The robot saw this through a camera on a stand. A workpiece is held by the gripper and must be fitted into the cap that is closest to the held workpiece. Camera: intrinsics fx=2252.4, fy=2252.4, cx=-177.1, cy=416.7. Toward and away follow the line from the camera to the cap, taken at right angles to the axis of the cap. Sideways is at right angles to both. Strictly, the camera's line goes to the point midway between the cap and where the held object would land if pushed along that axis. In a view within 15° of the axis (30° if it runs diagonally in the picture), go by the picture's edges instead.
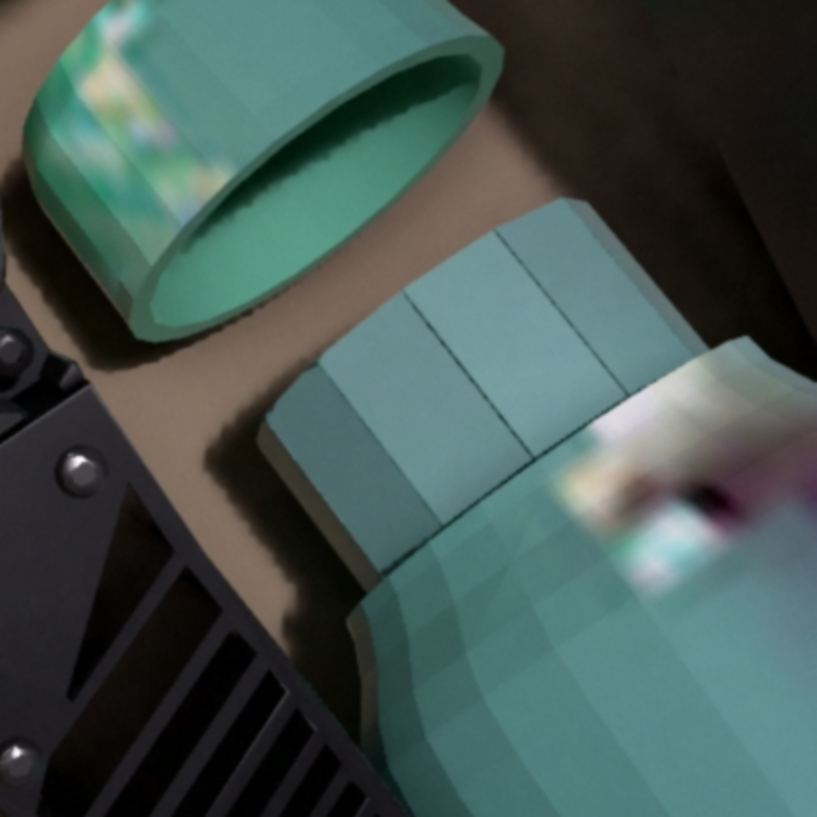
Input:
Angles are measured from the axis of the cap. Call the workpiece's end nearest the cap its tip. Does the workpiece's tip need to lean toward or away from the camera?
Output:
It needs to lean away from the camera.
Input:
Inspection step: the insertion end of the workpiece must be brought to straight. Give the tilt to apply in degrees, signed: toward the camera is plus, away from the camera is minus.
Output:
-2°
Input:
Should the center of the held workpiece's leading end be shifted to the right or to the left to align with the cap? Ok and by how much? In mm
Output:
0 mm
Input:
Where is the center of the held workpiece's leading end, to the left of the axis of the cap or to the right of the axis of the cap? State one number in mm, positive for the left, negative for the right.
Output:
0
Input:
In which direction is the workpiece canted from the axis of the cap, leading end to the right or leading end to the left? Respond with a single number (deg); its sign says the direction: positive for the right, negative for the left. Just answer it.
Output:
1
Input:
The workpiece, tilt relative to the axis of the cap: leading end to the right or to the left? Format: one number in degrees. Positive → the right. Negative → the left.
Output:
1
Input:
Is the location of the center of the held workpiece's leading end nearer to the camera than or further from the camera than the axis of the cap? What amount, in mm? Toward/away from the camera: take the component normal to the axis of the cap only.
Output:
nearer, 1 mm
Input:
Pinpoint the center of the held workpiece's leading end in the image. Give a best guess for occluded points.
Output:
[418, 324]
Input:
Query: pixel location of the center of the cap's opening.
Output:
[316, 196]
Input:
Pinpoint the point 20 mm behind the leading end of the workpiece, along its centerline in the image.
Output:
[565, 511]
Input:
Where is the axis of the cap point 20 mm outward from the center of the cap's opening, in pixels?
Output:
[459, 369]
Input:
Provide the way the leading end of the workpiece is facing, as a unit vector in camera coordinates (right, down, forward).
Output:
[-0.54, -0.79, 0.29]
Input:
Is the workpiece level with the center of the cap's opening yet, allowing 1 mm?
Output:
no
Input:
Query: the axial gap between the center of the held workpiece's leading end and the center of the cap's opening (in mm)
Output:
15 mm
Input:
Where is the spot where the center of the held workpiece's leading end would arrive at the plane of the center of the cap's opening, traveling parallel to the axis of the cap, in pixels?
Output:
[313, 196]
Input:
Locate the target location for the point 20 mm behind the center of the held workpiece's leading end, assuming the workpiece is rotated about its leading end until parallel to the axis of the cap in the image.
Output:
[568, 507]
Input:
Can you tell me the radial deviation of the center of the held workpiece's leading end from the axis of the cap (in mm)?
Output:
1 mm
